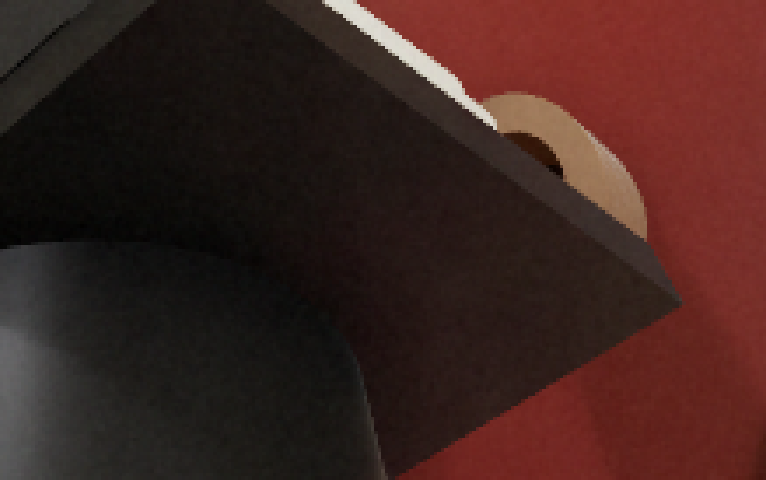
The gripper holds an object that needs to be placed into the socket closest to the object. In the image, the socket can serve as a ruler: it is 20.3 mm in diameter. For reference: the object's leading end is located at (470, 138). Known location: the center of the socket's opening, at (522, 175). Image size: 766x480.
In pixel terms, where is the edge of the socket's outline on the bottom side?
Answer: (535, 221)

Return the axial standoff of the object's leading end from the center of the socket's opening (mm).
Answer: 29.2 mm

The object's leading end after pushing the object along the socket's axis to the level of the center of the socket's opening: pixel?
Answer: (513, 169)

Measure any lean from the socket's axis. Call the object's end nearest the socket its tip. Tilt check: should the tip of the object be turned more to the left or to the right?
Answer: left

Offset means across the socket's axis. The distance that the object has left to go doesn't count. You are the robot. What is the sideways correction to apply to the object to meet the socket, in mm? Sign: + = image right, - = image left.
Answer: +1.9 mm

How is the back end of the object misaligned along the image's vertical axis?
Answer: Tilted up

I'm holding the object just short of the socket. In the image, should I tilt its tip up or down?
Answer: Up

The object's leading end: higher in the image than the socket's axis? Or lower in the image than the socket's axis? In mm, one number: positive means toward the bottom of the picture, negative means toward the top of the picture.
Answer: -1.8
